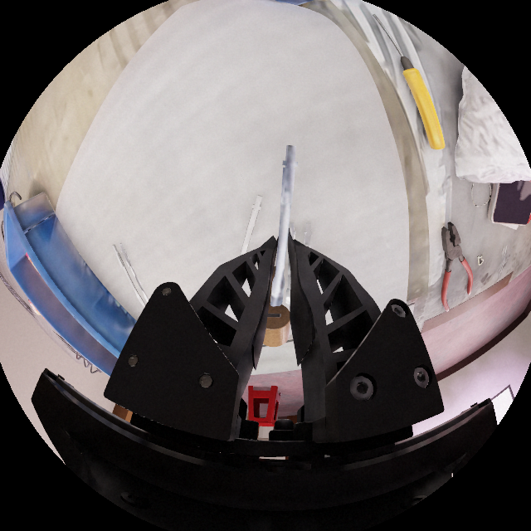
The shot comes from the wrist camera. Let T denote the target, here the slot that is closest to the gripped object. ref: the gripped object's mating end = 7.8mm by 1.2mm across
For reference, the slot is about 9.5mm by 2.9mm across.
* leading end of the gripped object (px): (276, 305)
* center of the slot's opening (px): (273, 315)
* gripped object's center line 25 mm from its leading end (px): (279, 272)
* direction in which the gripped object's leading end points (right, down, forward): [-0.05, 0.87, 0.49]
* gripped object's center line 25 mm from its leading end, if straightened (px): (275, 275)
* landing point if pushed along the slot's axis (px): (276, 318)
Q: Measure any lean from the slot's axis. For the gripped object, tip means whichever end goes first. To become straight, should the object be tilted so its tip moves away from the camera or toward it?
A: It should be tilted so its tip moves away from the camera.
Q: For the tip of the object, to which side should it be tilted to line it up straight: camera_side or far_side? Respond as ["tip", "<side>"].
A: ["tip", "far_side"]
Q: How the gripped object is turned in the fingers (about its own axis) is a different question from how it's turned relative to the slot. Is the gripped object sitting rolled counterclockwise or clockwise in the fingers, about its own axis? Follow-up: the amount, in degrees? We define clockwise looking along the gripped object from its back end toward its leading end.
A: Hard to tell from this view: probably between 4 deg counterclockwise and 33 deg counterclockwise. A closer look or another angle would help.
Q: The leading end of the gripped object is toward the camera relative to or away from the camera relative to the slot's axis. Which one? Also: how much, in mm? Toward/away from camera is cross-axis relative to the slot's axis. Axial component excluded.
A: 3.1 mm toward
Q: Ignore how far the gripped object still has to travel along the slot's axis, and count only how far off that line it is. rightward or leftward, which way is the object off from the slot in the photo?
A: rightward
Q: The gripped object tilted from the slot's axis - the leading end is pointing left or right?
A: left
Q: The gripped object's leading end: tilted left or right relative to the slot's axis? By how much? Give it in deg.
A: 6 deg left
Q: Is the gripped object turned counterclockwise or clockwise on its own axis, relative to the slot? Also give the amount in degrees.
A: Hard to tell from this view: somewhere between 7 deg counterclockwise and 35 deg counterclockwise. A closer look or another angle would help.
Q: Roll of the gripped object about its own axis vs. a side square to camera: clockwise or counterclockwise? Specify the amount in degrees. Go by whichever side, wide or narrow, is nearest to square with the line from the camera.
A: Can't tell exactly from this view: somewhere between 3 deg counterclockwise and 32 deg counterclockwise. I'd look again from closer, or from another side.
